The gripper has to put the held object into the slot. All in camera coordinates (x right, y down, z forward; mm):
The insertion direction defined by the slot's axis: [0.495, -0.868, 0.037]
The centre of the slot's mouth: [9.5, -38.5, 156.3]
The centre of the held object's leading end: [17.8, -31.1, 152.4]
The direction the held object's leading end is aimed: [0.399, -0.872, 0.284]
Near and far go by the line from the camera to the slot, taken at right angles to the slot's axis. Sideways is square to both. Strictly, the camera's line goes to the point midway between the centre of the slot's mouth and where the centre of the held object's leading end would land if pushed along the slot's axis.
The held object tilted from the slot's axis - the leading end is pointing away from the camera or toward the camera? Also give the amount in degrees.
away, 15°
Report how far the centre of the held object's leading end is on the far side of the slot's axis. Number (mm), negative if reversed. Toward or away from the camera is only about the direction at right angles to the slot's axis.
-4.2
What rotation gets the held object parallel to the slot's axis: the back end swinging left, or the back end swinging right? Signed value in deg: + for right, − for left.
-4
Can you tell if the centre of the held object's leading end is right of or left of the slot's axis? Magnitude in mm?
right, 10.7 mm
